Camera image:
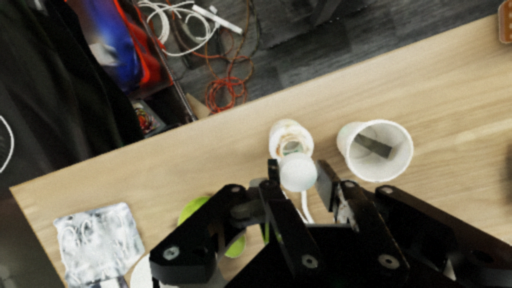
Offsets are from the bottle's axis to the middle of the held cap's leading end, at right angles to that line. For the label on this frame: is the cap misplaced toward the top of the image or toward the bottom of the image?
Bottom
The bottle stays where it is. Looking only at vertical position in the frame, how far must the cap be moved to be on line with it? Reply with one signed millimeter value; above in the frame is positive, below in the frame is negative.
+5.9 mm
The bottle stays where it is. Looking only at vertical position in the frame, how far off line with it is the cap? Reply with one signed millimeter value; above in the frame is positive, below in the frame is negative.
-5.9 mm
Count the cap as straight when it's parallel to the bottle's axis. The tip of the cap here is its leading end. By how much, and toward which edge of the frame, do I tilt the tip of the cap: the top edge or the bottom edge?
11° toward the bottom edge
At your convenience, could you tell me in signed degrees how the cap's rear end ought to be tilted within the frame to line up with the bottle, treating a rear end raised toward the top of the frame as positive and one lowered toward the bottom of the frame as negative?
+11°
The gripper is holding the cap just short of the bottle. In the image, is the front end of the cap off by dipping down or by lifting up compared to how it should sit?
up
